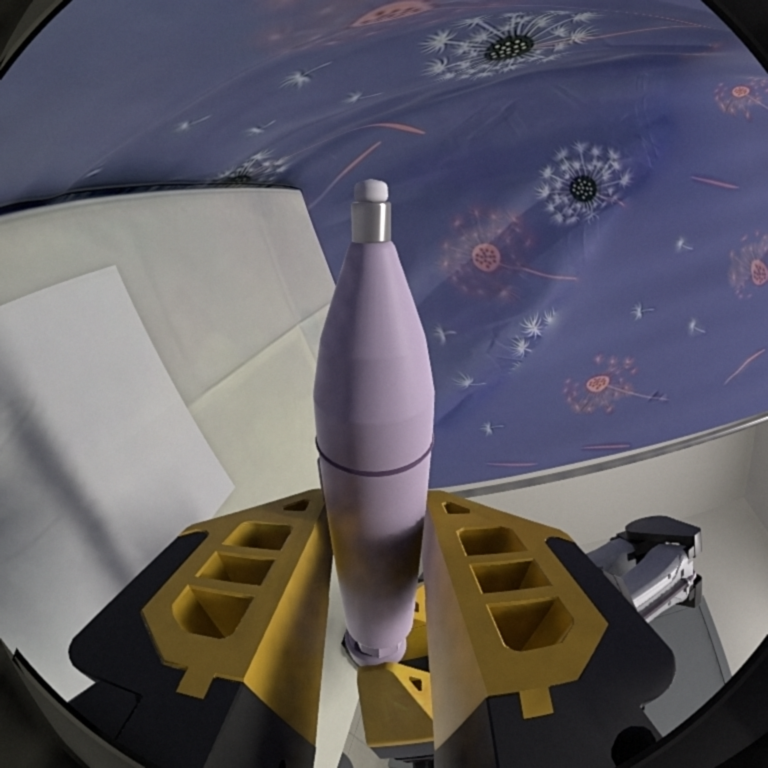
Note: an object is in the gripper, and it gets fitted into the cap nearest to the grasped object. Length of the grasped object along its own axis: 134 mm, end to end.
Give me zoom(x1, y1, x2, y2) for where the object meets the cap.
zoom(310, 560, 460, 710)
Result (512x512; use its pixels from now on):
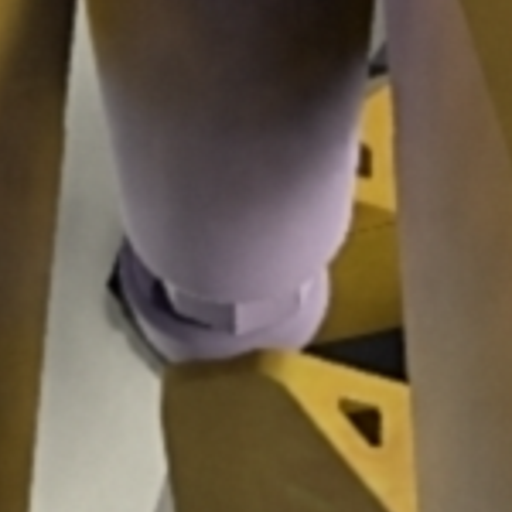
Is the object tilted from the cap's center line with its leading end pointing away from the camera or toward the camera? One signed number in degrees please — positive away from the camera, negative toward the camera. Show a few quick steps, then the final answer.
If it were straight, the object would be seen about 26° from end-on
It's seen about 24° from end-on
Its rear end leans 26 - 24 = 2° toward the camera, so its leading end points away from the camera
Final answer: 2
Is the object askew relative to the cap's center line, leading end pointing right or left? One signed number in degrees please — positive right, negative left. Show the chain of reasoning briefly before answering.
Leading end at (238, 263)
30 mm back along its center line: (234, 127)
If it were straight, that would be at (198, 121)
The difference has a component of 32.7 px right
At about 11.7 px/mm, that's 32.7 / 11.7 = 2.8 mm
Its rear end leans asin(2.8 / 30) = 5° that way, so its leading end points left
Final answer: -5
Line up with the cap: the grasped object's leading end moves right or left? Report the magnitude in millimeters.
1.6 mm left
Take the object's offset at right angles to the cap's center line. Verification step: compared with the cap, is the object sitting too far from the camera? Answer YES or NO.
NO
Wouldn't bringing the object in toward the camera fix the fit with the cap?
No
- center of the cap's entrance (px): (218, 251)
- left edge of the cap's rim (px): (133, 272)
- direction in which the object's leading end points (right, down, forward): [0.00, 0.88, 0.48]
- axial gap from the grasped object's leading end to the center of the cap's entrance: 1.8 mm
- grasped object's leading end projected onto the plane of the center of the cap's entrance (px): (240, 269)
